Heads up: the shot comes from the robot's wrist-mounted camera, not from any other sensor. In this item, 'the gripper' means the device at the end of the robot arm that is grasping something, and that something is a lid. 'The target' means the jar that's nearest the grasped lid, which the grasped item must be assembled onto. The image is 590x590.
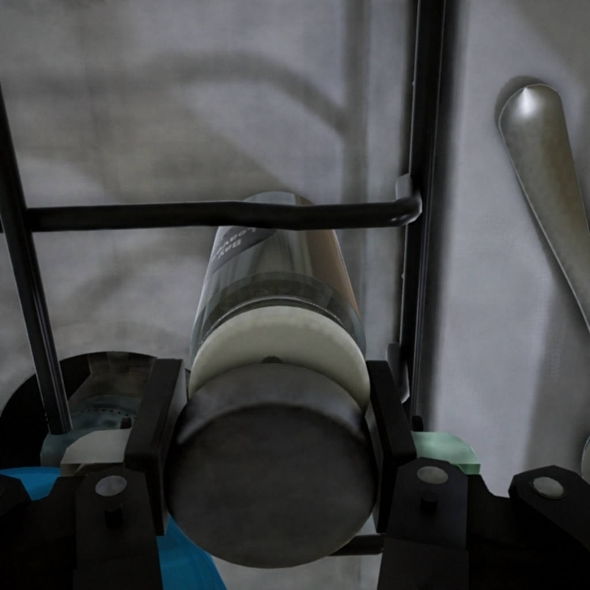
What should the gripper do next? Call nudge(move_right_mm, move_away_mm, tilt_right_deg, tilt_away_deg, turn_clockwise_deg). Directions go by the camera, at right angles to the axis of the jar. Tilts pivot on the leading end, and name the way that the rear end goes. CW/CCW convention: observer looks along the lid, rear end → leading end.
nudge(2.0, -12.0, 1, 1, 0)

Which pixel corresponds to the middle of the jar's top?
(279, 399)

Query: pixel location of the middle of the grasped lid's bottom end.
(271, 447)

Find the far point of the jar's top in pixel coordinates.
(281, 472)

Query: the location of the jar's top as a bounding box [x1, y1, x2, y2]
[188, 318, 370, 470]

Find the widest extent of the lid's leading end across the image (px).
197

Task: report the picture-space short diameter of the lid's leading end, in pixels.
160

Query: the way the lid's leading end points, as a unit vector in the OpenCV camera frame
[-0.02, -0.40, 0.91]

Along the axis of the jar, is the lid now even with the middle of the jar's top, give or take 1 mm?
yes

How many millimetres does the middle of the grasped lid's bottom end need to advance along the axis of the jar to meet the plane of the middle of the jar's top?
0.9 mm

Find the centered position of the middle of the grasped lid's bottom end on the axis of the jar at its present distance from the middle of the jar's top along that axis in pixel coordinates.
(279, 401)

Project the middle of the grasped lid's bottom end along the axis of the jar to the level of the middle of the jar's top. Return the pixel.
(271, 445)
